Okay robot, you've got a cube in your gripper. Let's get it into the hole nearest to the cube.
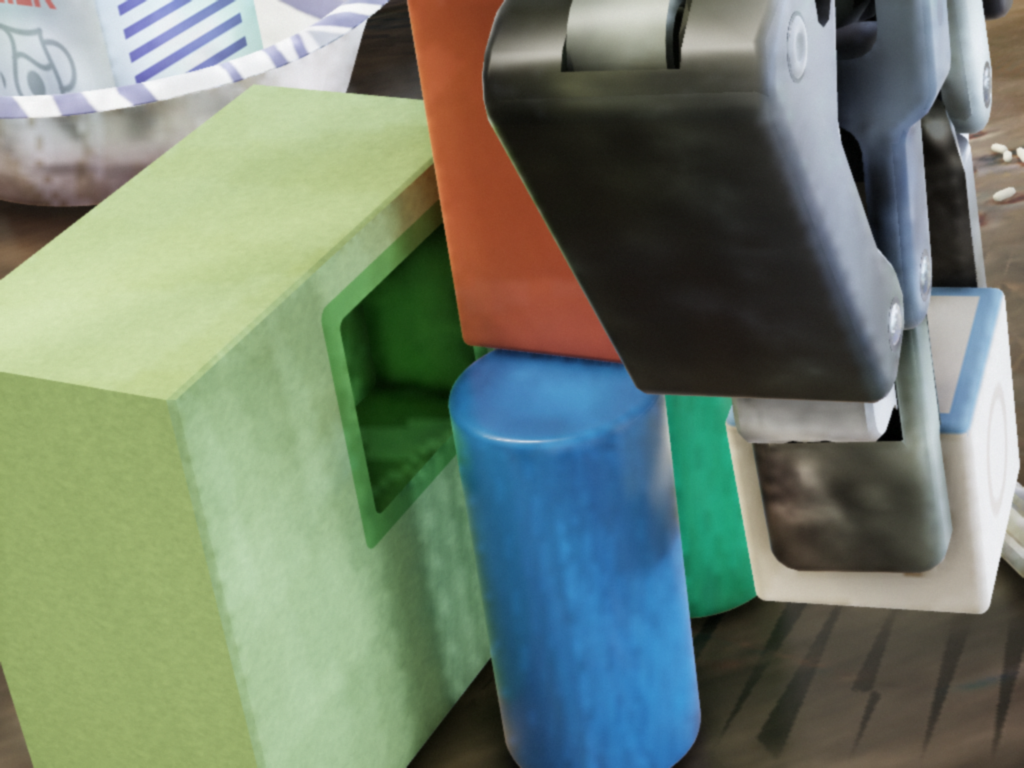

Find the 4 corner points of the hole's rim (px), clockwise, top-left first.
(338, 322), (451, 213), (482, 400), (377, 517)

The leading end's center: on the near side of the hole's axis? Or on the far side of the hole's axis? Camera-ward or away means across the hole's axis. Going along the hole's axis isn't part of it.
Far side

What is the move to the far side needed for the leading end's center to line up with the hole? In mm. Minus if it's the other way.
-5

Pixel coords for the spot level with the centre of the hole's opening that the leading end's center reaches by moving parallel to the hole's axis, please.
(427, 387)

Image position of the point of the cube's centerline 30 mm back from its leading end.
(993, 449)

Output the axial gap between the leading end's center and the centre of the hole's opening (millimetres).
52 mm

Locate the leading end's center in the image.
(765, 441)

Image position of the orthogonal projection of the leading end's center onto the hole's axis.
(755, 416)

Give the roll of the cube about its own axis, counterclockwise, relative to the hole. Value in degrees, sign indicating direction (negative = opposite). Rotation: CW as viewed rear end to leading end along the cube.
6

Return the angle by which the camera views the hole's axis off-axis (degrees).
61°

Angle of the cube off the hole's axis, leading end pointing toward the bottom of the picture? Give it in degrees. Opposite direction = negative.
7

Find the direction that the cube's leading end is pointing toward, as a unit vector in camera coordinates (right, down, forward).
[-0.93, -0.03, 0.36]

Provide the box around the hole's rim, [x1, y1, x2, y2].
[338, 213, 482, 517]

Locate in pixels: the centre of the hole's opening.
(414, 364)

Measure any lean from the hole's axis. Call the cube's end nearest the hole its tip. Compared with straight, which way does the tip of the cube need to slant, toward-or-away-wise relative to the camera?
Away from the camera

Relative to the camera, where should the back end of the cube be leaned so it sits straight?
Toward the camera

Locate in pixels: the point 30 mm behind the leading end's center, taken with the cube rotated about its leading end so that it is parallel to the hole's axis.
(985, 476)
